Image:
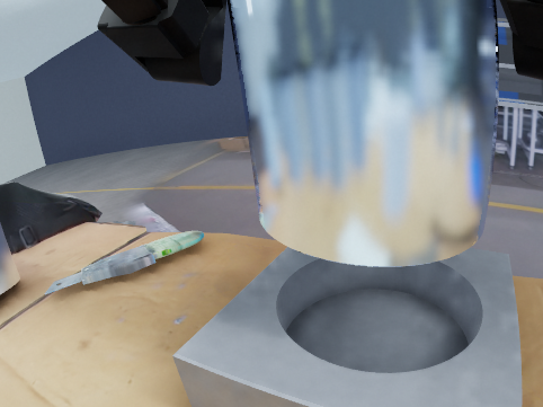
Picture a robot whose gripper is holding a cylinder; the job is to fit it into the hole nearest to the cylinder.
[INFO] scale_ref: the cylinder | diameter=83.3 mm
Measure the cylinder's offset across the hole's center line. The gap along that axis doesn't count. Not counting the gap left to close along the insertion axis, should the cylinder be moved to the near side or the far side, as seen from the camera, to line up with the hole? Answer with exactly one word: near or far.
near

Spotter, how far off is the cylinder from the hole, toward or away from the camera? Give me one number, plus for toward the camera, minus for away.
-5.2 mm

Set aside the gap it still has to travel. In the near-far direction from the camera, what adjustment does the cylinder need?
Move it nearer the camera.

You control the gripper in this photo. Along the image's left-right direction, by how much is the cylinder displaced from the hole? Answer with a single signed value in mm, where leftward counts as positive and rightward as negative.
+4.1 mm

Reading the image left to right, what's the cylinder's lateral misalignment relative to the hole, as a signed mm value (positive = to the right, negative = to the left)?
-4.1 mm

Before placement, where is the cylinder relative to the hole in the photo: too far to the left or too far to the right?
It's too far to the left.

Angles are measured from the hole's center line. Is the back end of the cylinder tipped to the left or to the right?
right

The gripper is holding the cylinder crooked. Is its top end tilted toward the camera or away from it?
toward
